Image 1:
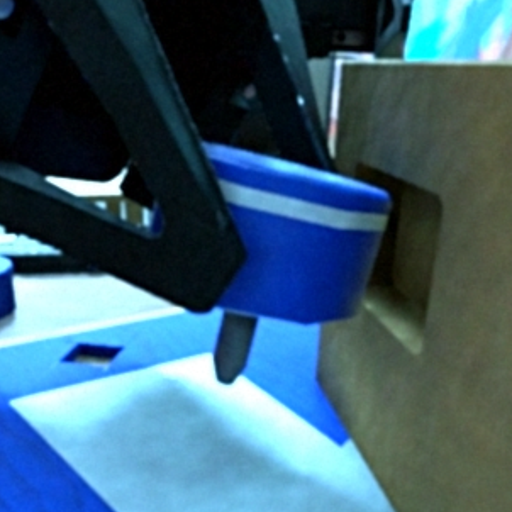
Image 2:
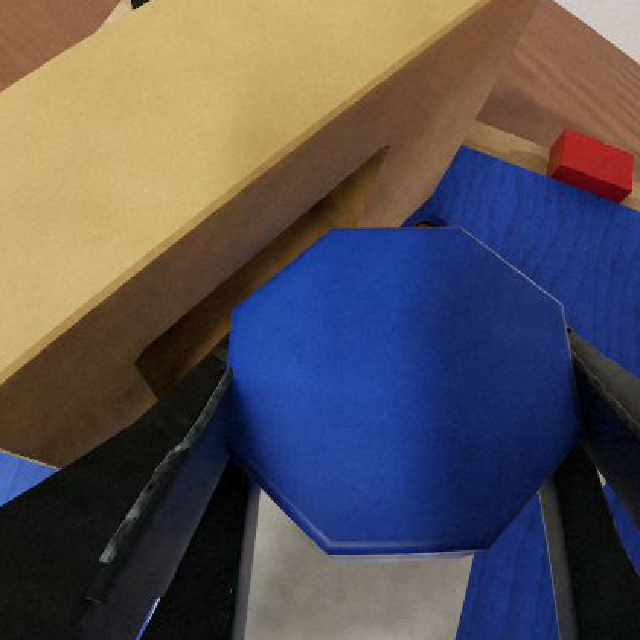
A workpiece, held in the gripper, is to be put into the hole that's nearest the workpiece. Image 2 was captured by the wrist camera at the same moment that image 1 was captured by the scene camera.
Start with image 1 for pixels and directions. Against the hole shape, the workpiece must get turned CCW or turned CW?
CW

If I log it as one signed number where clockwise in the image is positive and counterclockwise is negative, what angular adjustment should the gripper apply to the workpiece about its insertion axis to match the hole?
3°

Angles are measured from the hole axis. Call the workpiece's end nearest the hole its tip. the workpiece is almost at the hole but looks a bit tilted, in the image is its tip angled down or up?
its tip is angled down.

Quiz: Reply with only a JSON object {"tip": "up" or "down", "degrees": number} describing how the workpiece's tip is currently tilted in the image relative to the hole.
{"tip": "down", "degrees": 12}

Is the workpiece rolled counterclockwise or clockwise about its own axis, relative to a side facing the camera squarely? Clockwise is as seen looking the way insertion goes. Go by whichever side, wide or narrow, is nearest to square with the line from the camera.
clockwise
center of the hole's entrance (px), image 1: [384, 249]
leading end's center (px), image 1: [361, 250]
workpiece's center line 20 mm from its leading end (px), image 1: [271, 230]
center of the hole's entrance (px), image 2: [267, 280]
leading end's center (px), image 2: [291, 304]
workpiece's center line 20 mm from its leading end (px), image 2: [387, 393]
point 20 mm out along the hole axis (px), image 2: [363, 372]
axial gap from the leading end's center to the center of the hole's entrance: 5.1 mm
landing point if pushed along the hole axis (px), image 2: [267, 281]
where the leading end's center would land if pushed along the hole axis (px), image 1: [384, 250]
